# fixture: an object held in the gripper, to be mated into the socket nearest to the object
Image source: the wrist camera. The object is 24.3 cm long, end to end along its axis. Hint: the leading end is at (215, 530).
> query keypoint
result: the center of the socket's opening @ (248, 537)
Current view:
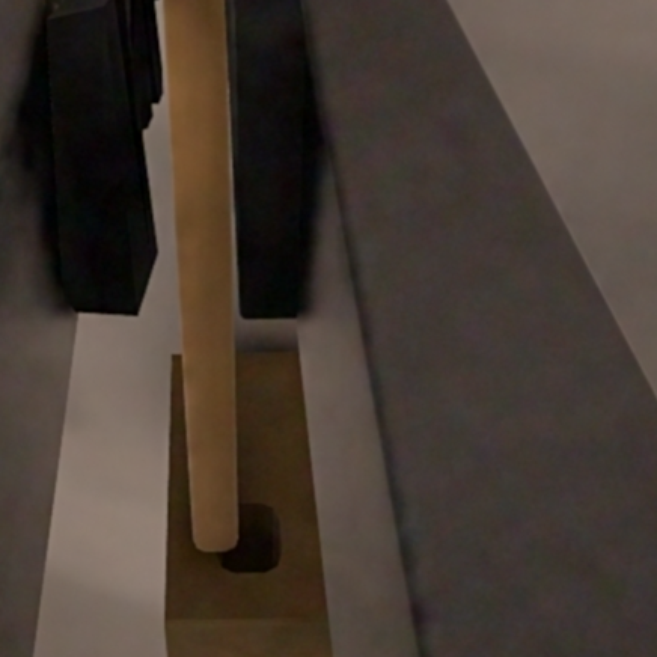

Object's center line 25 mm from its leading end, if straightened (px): (211, 431)
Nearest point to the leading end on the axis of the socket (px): (248, 529)
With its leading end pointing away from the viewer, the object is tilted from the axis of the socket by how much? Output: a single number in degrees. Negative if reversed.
1
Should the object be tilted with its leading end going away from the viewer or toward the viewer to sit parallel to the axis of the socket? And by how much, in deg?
1° toward
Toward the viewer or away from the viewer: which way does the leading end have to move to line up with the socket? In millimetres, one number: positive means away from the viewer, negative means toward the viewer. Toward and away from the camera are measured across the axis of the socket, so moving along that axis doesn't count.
0
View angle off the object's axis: 27°
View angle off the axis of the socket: 28°
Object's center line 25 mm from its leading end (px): (211, 433)
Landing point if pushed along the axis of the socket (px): (215, 538)
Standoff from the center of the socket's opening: 2 mm
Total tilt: 1°
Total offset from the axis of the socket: 5 mm
